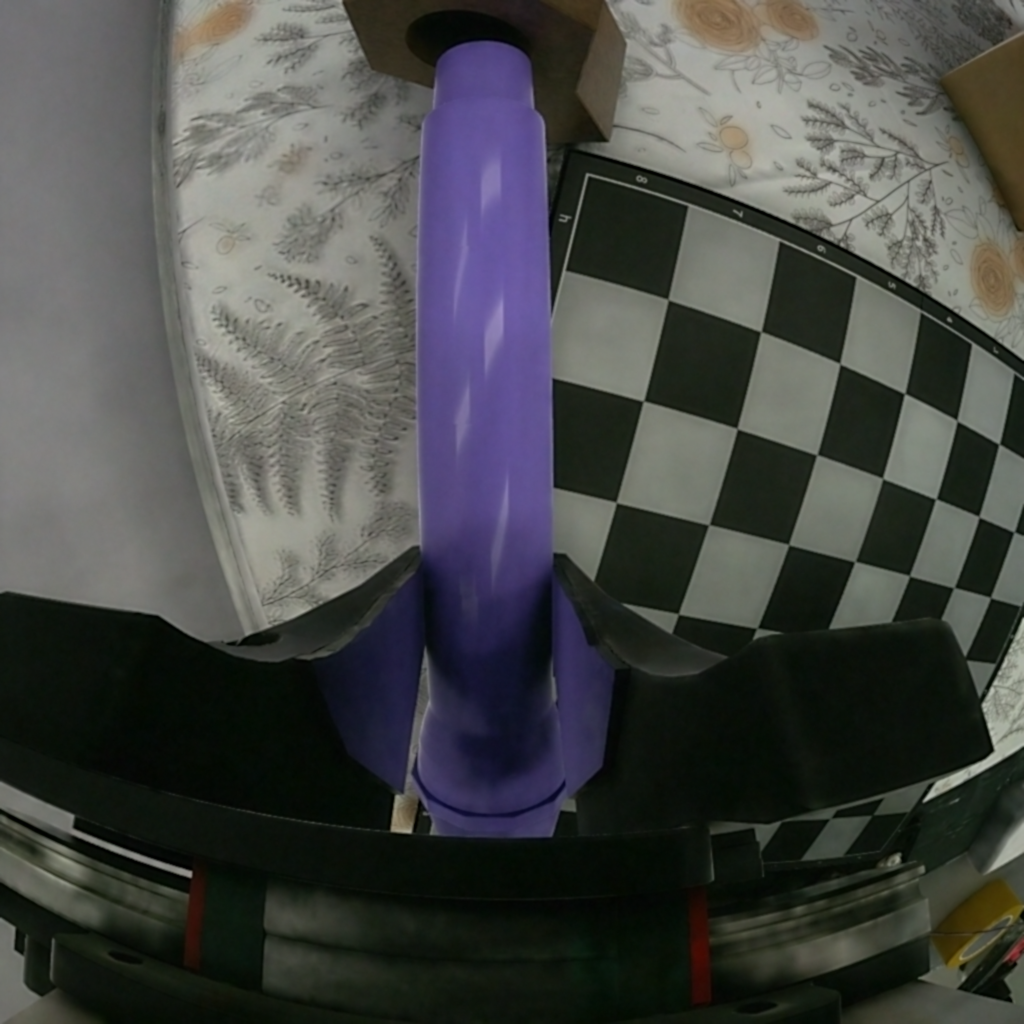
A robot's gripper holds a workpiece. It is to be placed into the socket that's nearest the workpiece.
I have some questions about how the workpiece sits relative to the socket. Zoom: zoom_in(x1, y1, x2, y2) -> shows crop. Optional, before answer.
zoom_in(260, 0, 800, 540)
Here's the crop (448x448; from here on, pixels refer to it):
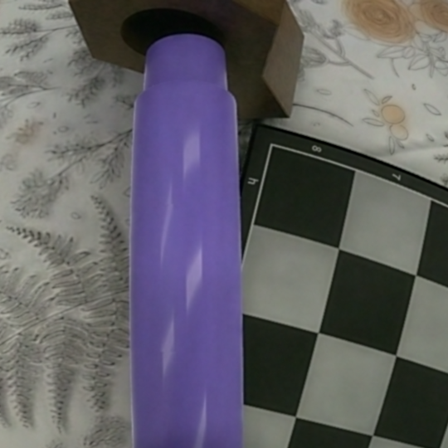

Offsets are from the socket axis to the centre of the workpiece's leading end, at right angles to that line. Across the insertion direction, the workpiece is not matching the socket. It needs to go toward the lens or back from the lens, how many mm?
Back from the lens, 1.9 mm.

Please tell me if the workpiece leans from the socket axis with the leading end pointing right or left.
Left

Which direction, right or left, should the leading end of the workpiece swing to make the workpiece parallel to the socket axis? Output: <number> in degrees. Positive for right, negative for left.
11

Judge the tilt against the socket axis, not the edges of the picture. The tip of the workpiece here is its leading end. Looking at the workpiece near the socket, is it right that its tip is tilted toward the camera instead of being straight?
No

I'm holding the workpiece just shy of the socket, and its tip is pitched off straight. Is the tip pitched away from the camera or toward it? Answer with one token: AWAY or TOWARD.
AWAY

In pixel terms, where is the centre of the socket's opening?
(173, 38)

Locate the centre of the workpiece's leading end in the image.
(185, 53)

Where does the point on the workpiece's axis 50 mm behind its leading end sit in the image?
(185, 189)

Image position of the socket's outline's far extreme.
(167, 62)

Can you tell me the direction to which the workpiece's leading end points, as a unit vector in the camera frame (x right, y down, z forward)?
[-0.01, -0.97, -0.23]

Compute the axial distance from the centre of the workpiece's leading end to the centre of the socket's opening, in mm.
6.3 mm

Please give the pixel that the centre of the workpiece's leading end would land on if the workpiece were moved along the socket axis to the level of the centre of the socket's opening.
(189, 39)
